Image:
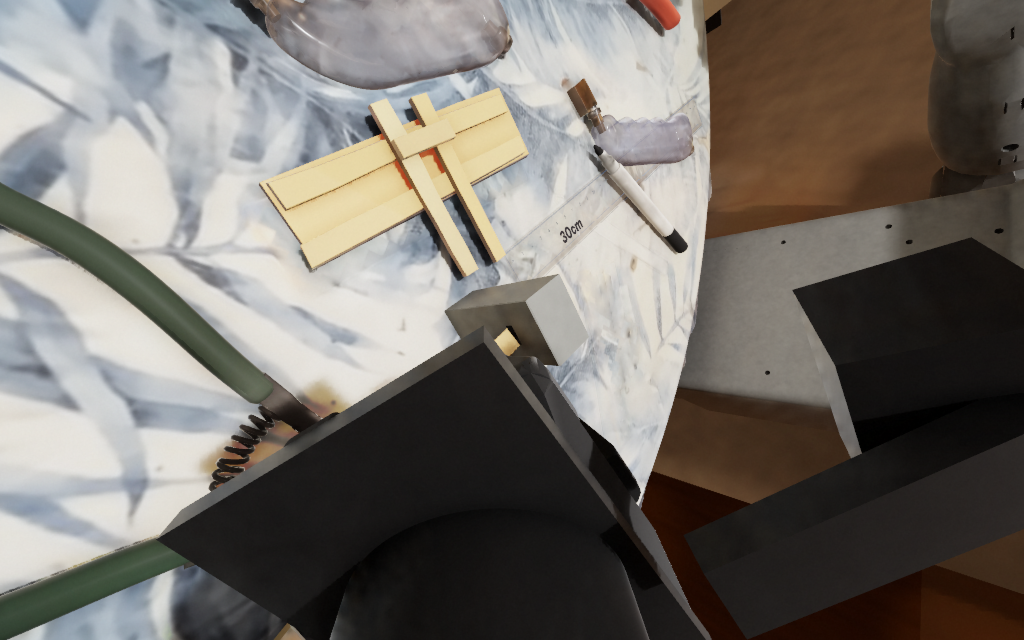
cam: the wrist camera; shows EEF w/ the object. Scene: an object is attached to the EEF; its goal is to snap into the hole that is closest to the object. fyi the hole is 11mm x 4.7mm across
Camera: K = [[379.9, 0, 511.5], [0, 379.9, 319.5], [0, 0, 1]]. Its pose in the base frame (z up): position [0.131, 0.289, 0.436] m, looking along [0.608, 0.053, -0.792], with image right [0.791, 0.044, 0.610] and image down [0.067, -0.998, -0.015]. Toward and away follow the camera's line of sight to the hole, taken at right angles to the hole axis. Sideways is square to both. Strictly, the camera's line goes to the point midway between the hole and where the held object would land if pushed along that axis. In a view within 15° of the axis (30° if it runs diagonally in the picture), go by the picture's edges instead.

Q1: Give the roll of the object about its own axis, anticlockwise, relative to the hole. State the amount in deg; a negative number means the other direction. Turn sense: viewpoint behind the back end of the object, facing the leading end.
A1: 20
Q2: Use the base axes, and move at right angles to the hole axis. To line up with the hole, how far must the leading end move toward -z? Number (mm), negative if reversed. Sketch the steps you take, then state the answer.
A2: Move toward the bottom of the picture ≈ -0.3 mm, along [0.54, -0.73, 0.41]
Move away from the viewer ≈ 0.1 mm, along [0.25, -0.33, -0.91]
z: -0.3 × 0.41 + 0.1 × -0.91 = -0.2 mm
Final answer: 0.2
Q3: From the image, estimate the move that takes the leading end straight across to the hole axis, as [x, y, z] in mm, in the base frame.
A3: [-0.2, 0.2, -0.3]
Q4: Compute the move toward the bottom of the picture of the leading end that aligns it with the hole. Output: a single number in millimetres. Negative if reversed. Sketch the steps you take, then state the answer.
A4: Leading end at [513, 336], hole at [513, 335]
Gap along the axis ≈ 0.8 mm
Pushed straight in, it lands at [514, 335]
Its miss has a component of 0.7 px toward the bottom of the picture
Scale that way ≈ 2.14 px/mm
Offset = 0.7 / 2.14 = 0.3 mm
Final answer: -0.3
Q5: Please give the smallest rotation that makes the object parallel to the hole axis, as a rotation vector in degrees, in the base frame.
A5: [-3, 5, -6]
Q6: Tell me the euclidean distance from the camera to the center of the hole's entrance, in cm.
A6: 17.8 cm
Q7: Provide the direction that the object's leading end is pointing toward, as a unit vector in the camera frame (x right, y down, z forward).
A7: [0.67, -0.63, 0.40]
